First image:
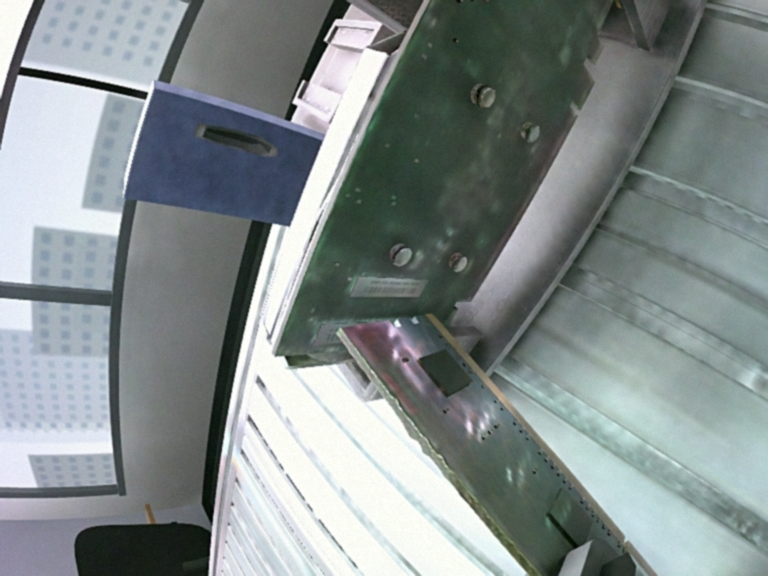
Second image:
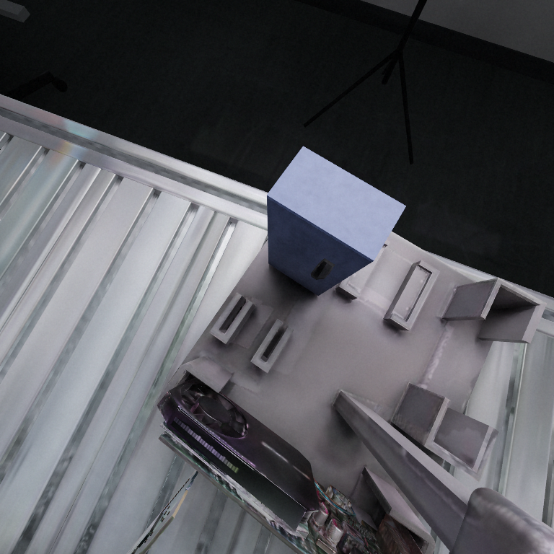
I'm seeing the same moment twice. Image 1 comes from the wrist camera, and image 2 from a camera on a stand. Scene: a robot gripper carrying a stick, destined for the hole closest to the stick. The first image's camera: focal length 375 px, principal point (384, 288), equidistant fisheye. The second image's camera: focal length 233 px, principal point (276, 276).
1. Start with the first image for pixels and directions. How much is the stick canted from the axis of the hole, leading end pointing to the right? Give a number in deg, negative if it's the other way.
-4
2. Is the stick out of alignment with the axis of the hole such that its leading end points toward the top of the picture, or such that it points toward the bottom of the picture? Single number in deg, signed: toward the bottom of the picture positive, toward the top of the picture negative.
-10
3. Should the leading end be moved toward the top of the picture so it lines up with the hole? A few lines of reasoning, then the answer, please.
Leading end at (391, 321), hole at (238, 140)
Gap along the axis ≈ 130.1 mm
Pushed straight in, it lands at (236, 135)
Its miss has a component of 4.4 px toward the top of the picture
Scale that way ≈ 1.96 px/mm
Offset = 4.4 / 1.96 = 2.2 mm
=> no
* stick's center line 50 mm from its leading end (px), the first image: (552, 513)
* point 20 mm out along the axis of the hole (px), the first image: (249, 152)
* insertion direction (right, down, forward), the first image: [-0.54, -0.59, 0.60]
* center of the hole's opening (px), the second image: (321, 271)
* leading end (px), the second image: (189, 487)
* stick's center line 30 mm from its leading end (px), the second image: (149, 536)
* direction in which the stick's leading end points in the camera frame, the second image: [0.64, -0.77, 0.02]
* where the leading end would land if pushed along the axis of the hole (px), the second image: (324, 272)
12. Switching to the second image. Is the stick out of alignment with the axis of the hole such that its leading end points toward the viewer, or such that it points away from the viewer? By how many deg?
toward, 9°
